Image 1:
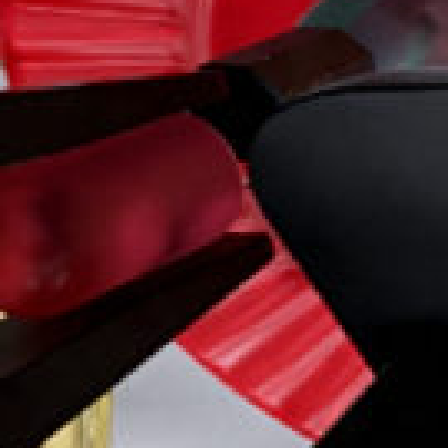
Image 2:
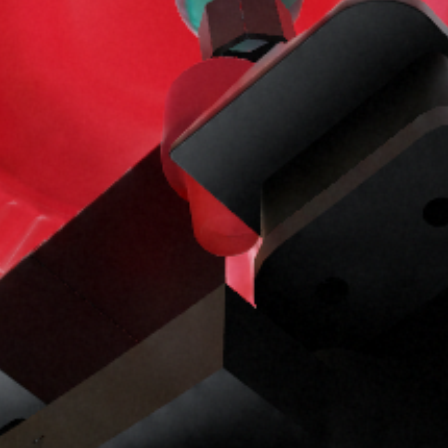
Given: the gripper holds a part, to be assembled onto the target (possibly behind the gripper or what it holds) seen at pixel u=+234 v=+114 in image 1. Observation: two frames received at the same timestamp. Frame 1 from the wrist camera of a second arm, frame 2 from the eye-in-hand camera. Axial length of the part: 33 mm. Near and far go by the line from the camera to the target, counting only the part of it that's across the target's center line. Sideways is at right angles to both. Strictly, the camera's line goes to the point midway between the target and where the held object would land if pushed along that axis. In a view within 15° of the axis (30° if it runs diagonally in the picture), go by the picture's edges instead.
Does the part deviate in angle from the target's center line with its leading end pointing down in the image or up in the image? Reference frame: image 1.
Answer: Down
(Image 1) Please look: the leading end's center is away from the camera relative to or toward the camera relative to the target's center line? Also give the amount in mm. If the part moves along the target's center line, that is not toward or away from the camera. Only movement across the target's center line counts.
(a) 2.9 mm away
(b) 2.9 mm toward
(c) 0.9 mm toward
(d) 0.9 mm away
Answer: a
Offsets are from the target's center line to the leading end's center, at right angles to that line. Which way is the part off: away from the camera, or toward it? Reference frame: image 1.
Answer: away
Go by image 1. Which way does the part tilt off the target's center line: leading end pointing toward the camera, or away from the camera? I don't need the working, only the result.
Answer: Toward
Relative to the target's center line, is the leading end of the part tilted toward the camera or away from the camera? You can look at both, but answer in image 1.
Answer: Toward
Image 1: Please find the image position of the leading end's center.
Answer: (190, 172)
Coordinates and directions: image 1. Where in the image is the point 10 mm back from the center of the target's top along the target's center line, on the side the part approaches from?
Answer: (149, 152)
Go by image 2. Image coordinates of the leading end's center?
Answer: (228, 108)
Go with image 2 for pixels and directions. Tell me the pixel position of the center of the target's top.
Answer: (253, 70)
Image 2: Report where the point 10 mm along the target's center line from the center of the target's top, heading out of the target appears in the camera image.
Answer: (261, 110)
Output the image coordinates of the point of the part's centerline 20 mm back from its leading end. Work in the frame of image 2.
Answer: (231, 177)
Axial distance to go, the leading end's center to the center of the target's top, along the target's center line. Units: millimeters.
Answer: 6.0 mm
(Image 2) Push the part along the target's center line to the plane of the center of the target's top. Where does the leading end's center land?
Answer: (224, 84)
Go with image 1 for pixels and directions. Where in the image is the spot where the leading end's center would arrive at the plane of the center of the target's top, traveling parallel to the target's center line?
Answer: (238, 149)
